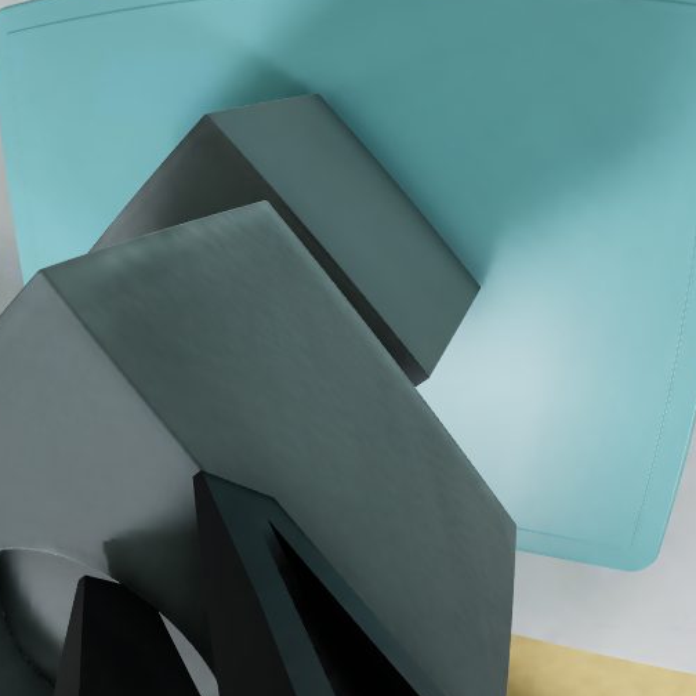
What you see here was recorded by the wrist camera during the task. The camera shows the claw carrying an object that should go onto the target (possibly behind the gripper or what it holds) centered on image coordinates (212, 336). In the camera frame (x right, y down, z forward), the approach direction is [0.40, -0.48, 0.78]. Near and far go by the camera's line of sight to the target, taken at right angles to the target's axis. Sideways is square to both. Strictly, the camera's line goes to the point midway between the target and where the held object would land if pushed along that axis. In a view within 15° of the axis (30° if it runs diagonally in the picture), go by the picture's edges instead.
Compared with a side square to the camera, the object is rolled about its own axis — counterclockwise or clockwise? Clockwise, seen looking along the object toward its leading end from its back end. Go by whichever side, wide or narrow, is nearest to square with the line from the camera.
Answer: clockwise

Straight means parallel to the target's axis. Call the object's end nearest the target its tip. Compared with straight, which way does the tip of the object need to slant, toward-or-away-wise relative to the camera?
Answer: Toward the camera

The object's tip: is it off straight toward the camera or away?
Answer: Away, by 9°.

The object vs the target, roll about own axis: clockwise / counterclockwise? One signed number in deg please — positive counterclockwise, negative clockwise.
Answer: -1

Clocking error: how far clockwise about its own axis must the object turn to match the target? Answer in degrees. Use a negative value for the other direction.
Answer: -1

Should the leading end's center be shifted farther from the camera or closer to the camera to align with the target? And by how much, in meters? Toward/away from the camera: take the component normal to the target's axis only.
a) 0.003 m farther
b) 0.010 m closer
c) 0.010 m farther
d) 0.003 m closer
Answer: c
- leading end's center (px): (250, 471)
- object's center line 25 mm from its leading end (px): (210, 521)
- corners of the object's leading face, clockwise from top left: (28, 423), (266, 198), (517, 525), (240, 669)
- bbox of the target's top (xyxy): [43, 111, 431, 516]
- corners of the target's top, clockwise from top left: (205, 111), (431, 378), (220, 516), (43, 308)
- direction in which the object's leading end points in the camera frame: [0.29, -0.39, 0.87]
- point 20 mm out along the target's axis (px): (176, 363)
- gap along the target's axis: 0.039 m
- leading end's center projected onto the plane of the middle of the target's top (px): (311, 400)
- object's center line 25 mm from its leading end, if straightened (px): (198, 530)
